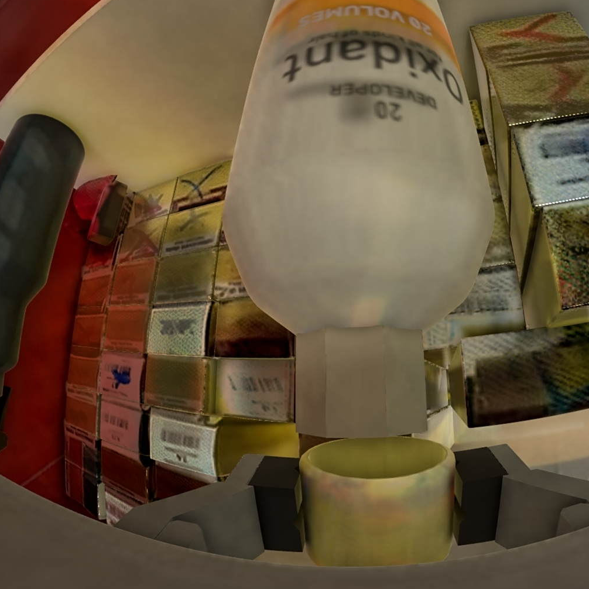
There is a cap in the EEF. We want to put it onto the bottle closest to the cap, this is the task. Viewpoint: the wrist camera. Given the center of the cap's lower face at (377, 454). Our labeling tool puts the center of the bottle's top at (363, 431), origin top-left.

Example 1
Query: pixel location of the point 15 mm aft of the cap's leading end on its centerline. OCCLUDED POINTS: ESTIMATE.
(378, 512)
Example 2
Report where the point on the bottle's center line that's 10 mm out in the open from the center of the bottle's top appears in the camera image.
(364, 475)
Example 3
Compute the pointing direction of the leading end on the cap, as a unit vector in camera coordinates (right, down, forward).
[-0.03, -0.96, 0.28]
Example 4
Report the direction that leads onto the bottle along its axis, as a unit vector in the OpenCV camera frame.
[-0.02, -0.90, 0.43]
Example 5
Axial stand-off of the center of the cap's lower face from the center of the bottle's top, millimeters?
5.7 mm
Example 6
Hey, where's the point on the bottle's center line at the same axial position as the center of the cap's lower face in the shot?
(363, 456)
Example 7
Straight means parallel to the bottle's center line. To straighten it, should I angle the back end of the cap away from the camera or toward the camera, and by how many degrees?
Toward the camera, 9.4 degrees
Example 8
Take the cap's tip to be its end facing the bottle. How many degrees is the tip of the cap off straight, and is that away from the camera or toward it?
9.4°, toward the camera
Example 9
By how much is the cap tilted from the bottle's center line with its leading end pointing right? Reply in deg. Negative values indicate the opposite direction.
0.0
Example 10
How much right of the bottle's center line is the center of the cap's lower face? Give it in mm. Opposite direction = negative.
+2.9
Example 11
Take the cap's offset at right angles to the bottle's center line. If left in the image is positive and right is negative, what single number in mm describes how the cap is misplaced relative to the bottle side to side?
-2.9 mm
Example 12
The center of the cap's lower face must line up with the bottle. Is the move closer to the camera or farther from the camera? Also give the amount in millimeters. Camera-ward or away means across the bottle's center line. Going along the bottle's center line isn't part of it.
Unclear from this view: somewhere between 9.0 mm closer and 1.0 mm farther. A closer look or another angle would help.
